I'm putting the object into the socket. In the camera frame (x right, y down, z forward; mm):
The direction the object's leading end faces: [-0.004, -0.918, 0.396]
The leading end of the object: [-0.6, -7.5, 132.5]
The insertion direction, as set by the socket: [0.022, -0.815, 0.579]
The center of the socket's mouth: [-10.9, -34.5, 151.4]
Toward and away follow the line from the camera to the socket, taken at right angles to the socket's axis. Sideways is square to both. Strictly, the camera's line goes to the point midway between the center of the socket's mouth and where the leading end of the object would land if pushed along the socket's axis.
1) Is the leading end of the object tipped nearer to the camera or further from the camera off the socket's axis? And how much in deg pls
nearer, 12°
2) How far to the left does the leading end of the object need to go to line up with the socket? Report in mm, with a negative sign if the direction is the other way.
11.1
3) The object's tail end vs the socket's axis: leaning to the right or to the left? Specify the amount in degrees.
right, 2°
